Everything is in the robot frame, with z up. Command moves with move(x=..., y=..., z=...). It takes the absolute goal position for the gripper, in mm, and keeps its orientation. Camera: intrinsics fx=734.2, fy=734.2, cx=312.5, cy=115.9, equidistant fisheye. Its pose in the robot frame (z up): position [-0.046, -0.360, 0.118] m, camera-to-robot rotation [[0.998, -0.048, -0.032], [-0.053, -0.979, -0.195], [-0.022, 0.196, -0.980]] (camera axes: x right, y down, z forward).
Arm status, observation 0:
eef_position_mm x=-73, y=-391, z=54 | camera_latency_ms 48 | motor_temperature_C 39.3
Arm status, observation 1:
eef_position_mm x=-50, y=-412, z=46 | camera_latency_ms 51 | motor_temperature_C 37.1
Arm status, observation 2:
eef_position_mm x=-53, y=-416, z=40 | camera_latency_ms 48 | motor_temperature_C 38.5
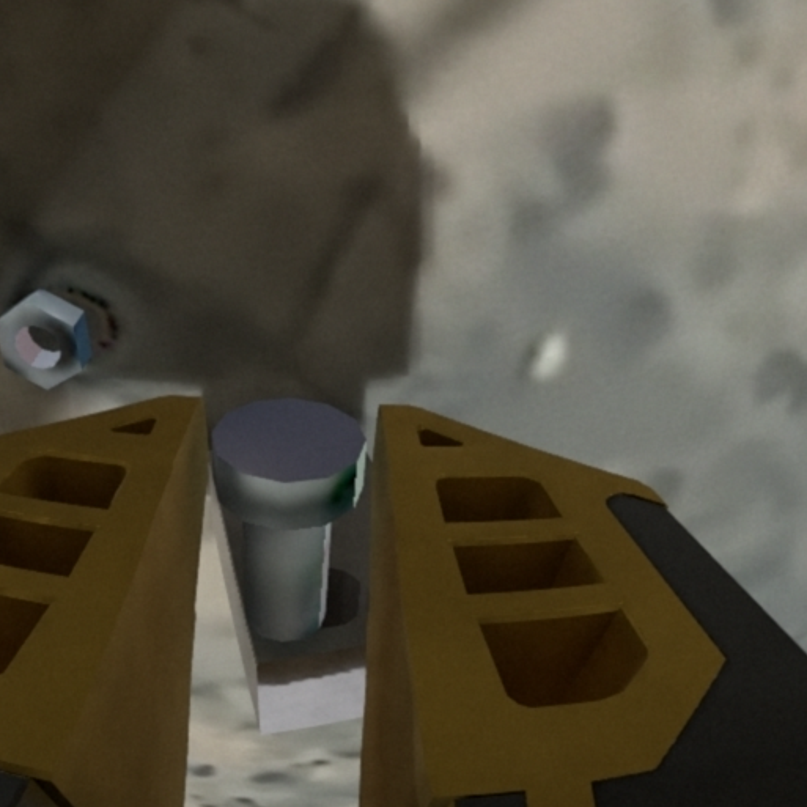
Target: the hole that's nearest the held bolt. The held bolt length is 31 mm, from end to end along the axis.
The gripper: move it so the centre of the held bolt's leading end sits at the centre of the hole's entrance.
move(x=-48, y=-418, z=35)
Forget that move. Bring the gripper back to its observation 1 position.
move(x=-50, y=-412, z=46)
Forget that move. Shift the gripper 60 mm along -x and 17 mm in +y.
move(x=-113, y=-399, z=40)
